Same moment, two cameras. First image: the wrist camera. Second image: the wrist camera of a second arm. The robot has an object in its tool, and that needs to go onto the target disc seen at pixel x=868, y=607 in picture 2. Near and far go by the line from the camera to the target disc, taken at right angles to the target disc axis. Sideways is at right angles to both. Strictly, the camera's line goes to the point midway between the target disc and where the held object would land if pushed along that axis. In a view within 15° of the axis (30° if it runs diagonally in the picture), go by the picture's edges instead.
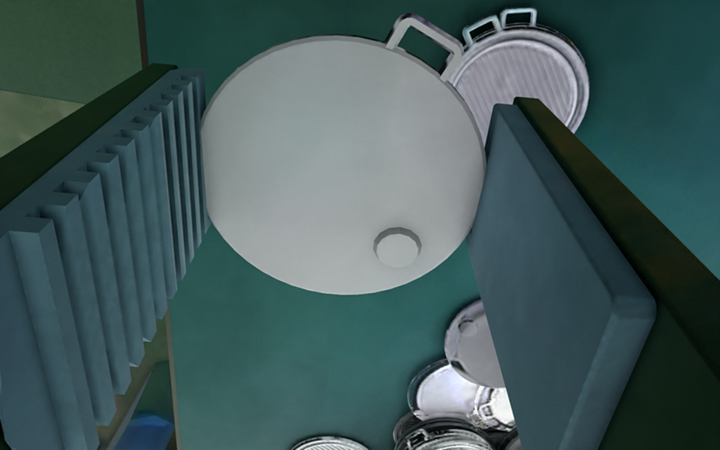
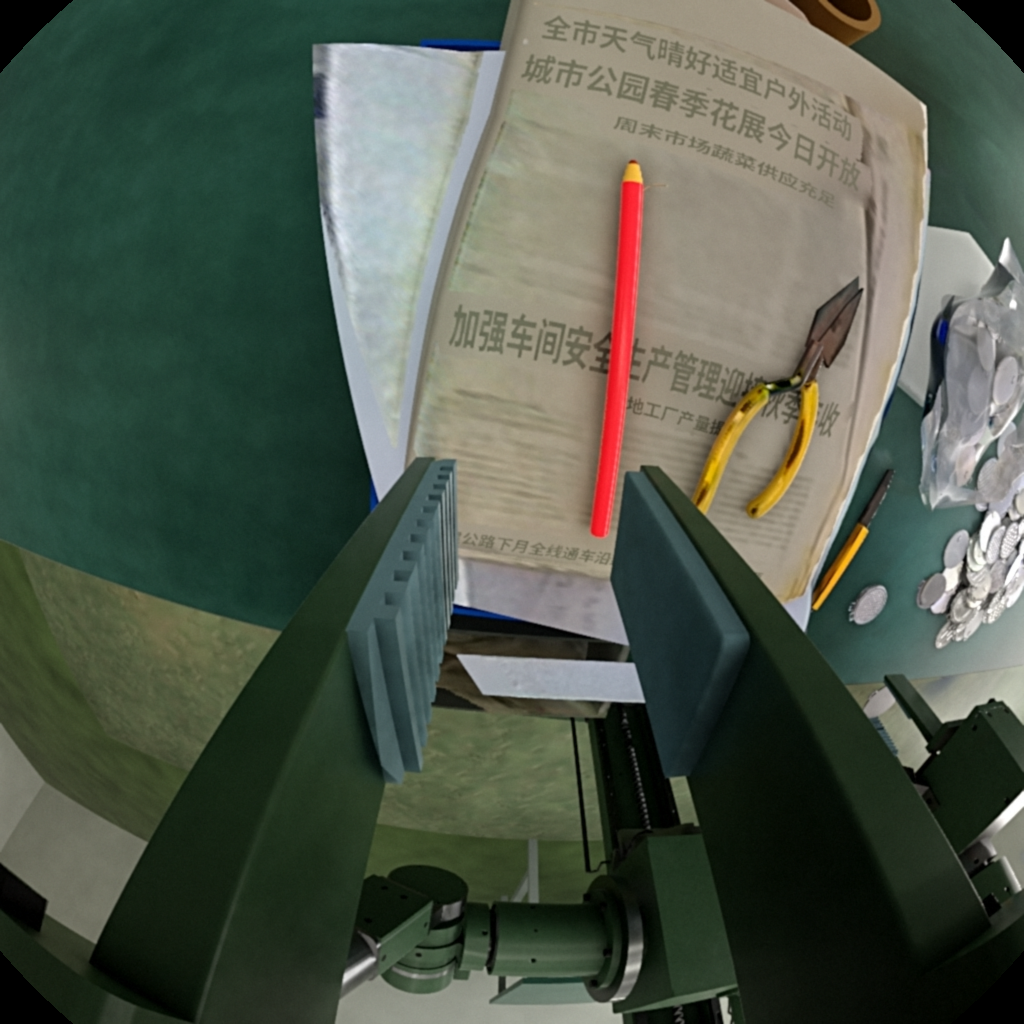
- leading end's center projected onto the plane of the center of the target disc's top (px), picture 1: (364, 24)

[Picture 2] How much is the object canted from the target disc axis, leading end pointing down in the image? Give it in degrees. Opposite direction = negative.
-1
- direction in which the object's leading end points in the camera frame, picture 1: [0.05, -0.55, 0.83]
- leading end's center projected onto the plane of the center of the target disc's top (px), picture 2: (838, 643)
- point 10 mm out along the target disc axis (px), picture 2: (874, 613)
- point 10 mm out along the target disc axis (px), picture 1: (517, 111)
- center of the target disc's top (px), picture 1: (510, 96)
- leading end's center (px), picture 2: (880, 699)
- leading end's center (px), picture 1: (347, 167)
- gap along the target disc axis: 0.0788 m
